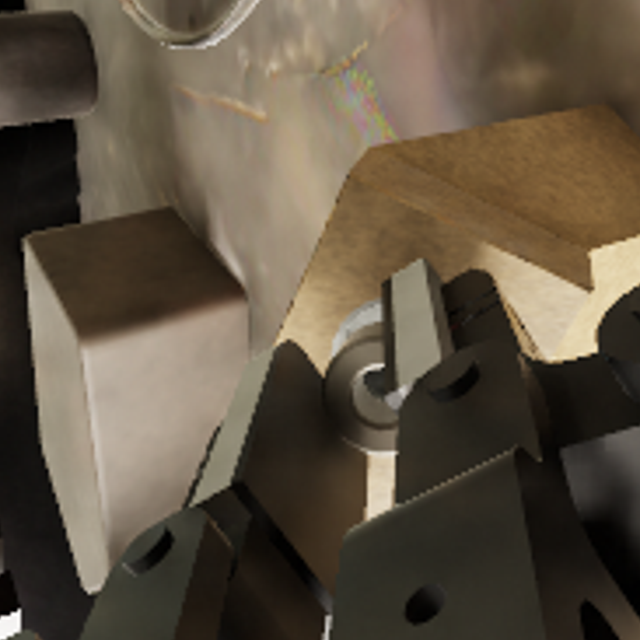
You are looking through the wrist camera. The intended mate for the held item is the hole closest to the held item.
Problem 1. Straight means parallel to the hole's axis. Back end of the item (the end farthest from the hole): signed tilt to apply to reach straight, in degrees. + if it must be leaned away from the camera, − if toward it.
14°

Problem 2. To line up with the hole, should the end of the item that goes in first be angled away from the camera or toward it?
toward

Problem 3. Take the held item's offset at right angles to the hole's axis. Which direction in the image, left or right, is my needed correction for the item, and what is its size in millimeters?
Right, 2 mm

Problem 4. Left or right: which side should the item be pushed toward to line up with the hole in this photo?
right

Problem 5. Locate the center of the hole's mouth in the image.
(405, 365)

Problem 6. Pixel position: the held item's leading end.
(389, 375)

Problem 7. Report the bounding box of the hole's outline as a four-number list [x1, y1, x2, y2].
[336, 301, 476, 426]

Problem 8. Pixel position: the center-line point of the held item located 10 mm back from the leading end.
(381, 395)

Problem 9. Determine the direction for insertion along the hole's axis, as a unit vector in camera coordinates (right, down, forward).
[0.23, -0.32, 0.92]

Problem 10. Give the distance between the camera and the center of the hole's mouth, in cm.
12.8 cm

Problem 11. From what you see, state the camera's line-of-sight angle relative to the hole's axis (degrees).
31°

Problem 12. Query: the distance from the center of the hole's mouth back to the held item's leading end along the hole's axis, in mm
5 mm

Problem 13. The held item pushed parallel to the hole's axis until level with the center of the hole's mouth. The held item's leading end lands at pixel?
(395, 359)
